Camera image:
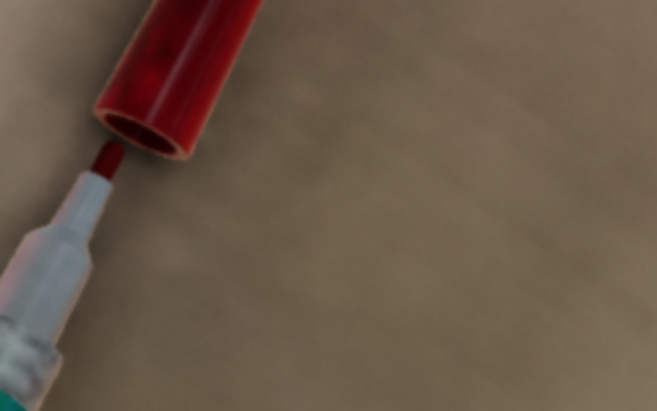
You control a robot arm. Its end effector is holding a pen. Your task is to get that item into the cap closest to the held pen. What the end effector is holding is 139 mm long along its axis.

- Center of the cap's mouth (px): (140, 134)
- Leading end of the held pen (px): (117, 143)
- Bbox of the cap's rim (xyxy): [104, 114, 176, 153]
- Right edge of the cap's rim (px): (176, 152)
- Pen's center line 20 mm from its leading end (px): (58, 252)
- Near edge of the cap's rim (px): (144, 126)
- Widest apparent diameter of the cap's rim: 80 px
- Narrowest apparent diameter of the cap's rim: 18 px
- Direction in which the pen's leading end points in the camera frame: [0.46, -0.82, 0.33]
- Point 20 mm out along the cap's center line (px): (81, 247)
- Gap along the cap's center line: 3.6 mm
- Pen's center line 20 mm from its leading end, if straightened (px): (57, 258)
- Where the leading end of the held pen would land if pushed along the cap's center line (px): (128, 122)
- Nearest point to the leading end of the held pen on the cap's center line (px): (129, 154)
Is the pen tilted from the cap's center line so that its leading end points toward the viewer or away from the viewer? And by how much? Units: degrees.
12 deg away
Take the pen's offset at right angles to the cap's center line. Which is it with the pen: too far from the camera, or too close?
Too close to the camera, 3.6 mm.
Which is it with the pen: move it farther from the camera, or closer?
Move it farther from the camera, 3.6 mm.
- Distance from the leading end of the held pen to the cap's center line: 4.3 mm
